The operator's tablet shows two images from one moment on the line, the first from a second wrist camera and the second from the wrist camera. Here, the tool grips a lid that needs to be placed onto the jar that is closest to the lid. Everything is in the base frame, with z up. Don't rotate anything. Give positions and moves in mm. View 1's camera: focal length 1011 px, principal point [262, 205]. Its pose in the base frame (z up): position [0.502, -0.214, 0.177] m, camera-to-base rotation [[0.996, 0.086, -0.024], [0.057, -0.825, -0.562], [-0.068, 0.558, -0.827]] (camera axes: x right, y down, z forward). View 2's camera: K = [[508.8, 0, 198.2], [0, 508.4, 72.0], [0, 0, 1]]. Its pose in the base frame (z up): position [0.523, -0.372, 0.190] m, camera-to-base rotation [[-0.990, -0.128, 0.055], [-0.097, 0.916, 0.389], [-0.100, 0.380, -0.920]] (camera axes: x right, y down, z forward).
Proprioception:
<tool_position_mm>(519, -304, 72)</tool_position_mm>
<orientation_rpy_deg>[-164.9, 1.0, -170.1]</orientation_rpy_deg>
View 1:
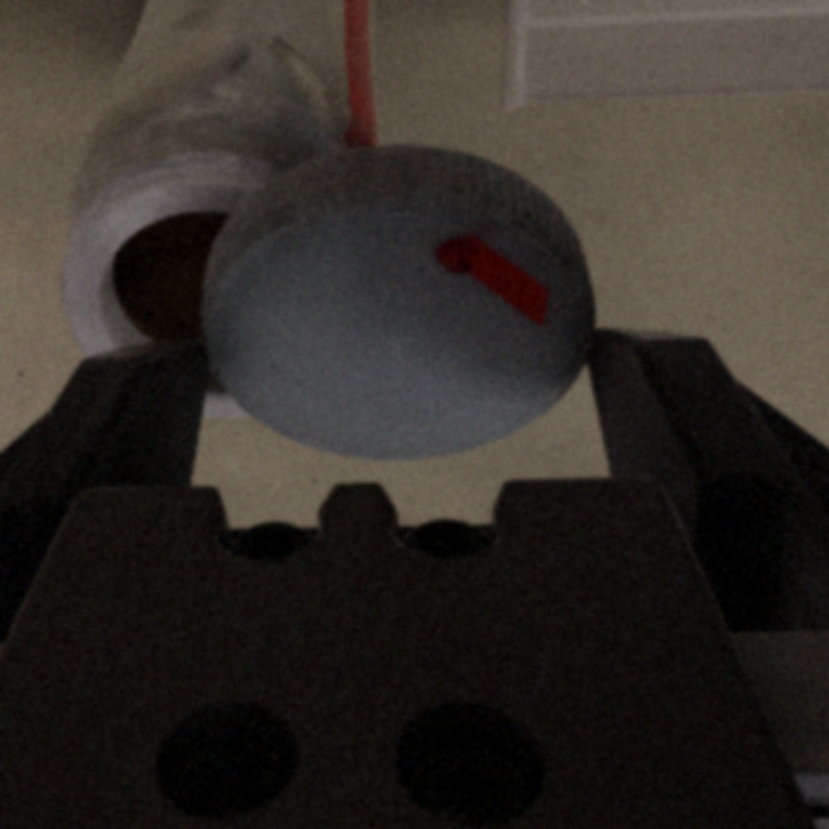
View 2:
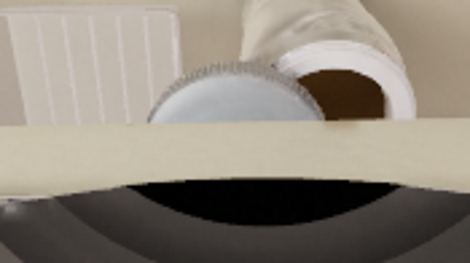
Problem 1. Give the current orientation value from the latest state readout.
[-164.9, 1.0, -170.1]
